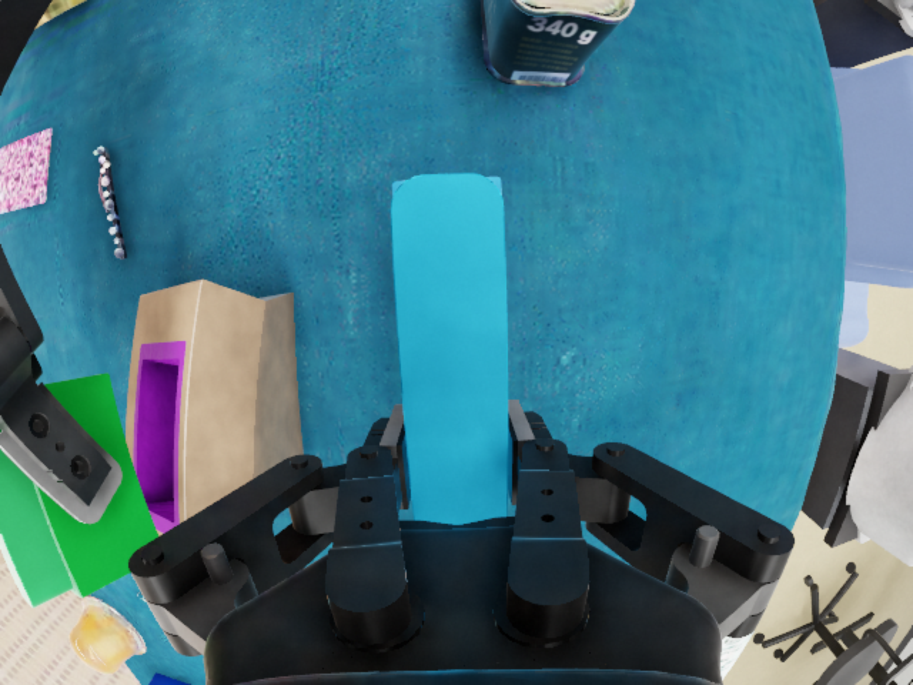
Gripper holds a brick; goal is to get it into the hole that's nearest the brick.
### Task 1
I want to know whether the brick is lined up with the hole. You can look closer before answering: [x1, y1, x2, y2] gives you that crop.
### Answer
[0, 205, 480, 685]
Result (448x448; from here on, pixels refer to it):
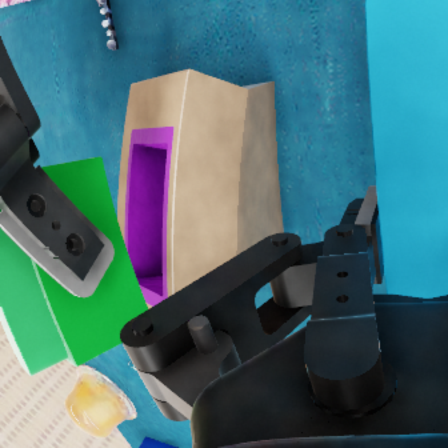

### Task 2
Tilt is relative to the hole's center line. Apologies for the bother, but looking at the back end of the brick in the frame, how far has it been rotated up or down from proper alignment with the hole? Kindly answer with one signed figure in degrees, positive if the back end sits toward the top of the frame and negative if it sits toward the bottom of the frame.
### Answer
-16°

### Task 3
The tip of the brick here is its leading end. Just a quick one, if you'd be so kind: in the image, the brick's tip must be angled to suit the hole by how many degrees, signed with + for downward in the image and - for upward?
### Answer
+16°

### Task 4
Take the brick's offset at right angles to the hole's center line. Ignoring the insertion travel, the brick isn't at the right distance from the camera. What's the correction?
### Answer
Move it farther from the camera.

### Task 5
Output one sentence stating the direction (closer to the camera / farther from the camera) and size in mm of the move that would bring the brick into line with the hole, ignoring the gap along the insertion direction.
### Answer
Move it 23 mm farther from the camera.

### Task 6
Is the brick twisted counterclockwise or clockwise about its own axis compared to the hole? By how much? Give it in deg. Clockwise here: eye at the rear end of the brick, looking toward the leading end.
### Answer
counterclockwise, 12°

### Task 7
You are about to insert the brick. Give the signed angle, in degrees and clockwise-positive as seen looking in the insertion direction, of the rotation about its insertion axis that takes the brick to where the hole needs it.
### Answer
+12°

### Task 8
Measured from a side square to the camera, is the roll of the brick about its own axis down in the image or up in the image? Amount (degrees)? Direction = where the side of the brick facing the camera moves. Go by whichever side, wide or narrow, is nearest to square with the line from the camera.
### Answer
down, 5°

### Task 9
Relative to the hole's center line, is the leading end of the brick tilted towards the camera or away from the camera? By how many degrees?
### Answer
away, 1°

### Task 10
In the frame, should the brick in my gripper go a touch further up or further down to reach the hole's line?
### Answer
up

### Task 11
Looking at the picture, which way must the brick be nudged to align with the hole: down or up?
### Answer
Up
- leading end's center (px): (109, 244)
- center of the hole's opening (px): (144, 216)
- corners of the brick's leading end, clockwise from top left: (75, 170), (102, 155), (156, 325), (122, 317)
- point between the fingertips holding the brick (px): (68, 261)
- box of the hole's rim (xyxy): [128, 143, 167, 297]
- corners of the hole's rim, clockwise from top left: (133, 143), (167, 143), (163, 297), (128, 278)
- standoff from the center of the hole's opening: 29 mm
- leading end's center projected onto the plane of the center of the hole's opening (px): (169, 244)
